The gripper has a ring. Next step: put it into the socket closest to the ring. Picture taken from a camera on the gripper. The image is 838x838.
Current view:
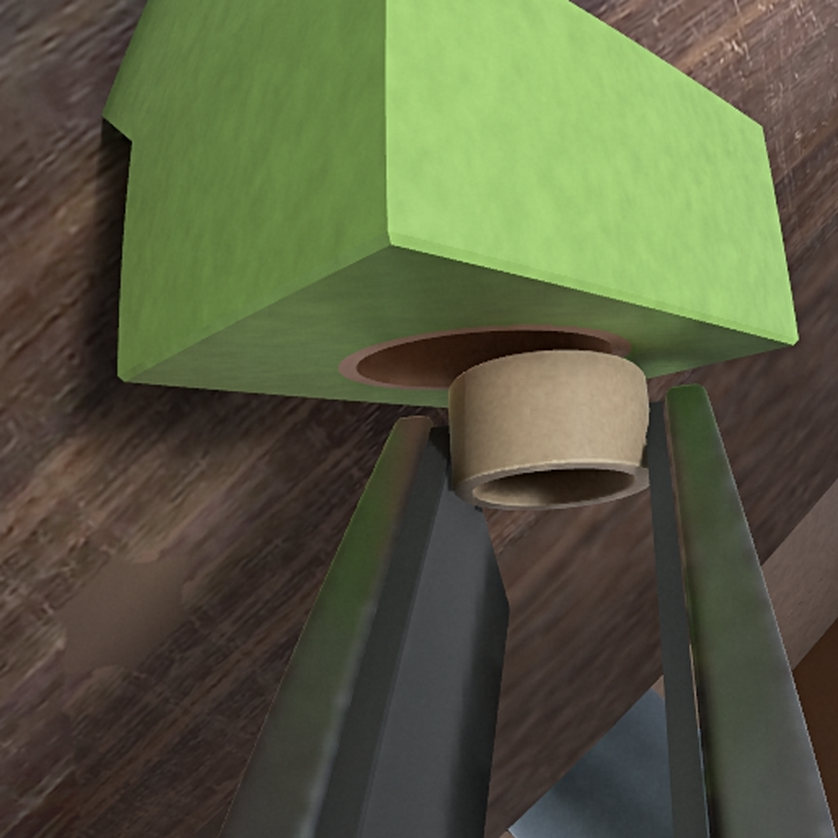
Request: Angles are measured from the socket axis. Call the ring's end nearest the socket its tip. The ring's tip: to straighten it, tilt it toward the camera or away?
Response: Toward, by 10°.
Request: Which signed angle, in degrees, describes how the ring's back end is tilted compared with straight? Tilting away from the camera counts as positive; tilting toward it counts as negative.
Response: -10°
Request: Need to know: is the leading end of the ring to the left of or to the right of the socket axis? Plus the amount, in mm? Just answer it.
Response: 6 mm right
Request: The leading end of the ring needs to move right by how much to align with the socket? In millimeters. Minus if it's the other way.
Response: -6
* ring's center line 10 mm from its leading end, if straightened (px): x=555, y=482
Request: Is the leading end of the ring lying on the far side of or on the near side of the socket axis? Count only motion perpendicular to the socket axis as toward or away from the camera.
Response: far side
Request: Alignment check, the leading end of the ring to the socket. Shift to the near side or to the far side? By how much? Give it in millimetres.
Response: 4 mm to the near side
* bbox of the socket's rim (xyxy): [356, 330, 613, 387]
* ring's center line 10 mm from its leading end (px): x=554, y=479
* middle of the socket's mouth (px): x=485, y=362
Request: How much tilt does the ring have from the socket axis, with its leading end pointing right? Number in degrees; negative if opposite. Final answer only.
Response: +1
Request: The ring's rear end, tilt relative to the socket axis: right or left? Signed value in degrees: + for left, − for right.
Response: +1
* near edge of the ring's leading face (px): x=547, y=349
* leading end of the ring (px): x=546, y=386
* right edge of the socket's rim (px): x=613, y=352
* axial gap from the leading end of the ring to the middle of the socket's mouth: 2 mm
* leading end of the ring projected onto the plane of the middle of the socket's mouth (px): x=545, y=365
